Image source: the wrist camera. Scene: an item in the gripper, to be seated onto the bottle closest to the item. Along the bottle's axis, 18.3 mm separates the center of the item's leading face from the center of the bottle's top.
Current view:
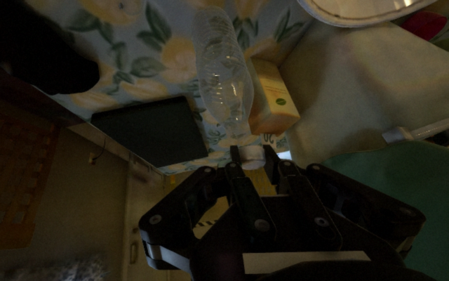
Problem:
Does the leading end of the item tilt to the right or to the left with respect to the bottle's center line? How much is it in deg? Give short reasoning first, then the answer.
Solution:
Leading end at (249, 151)
10 mm back along its center line: (251, 161)
If it were straight, that would be at (252, 161)
The difference has a component of 1.5 px to the left
At about 1.06 px/mm, that's 1.5 / 1.06 = 1.4 mm
Its tail end leans asin(1.4 / 10) = 8° that way, so its leading end points to the right
So: Right, 8 degrees

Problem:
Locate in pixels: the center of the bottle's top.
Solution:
(238, 137)

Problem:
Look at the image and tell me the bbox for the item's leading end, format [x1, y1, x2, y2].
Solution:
[235, 144, 264, 157]

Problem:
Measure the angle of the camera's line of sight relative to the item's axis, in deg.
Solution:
64 degrees

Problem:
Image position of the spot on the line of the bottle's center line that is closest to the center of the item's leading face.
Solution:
(242, 153)

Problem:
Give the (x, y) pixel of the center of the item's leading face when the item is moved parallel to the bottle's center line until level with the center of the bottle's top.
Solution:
(245, 135)
